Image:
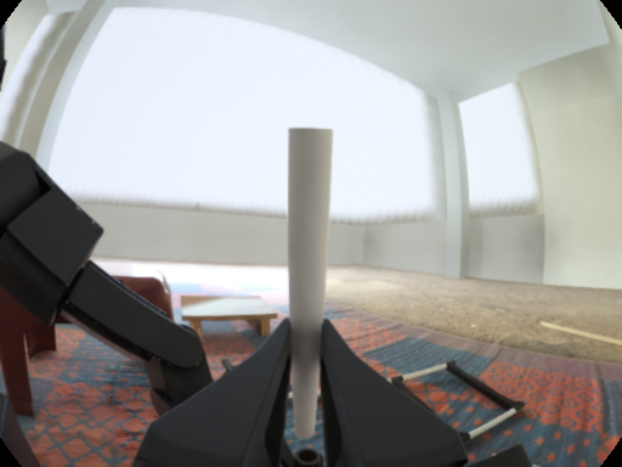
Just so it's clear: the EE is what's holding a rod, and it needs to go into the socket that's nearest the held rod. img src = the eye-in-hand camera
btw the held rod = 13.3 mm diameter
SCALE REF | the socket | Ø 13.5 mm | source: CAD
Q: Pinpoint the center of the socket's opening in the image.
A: [307, 456]
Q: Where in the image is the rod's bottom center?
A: [304, 431]
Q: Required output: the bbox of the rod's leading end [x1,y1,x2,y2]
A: [294, 422, 314, 439]
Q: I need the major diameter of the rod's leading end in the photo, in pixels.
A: 20 px
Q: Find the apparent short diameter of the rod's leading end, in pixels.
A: 16 px
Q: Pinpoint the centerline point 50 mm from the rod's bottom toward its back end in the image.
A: [305, 395]
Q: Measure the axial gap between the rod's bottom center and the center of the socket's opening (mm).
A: 30.9 mm
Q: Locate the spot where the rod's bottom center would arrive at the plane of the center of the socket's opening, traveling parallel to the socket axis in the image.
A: [303, 458]
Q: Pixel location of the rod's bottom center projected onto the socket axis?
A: [309, 428]
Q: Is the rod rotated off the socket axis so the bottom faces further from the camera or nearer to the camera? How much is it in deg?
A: further, 24°
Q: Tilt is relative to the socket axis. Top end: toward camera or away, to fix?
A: away
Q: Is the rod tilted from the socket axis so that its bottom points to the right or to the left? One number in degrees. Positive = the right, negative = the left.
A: 0
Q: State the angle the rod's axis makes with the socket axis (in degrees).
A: 24°
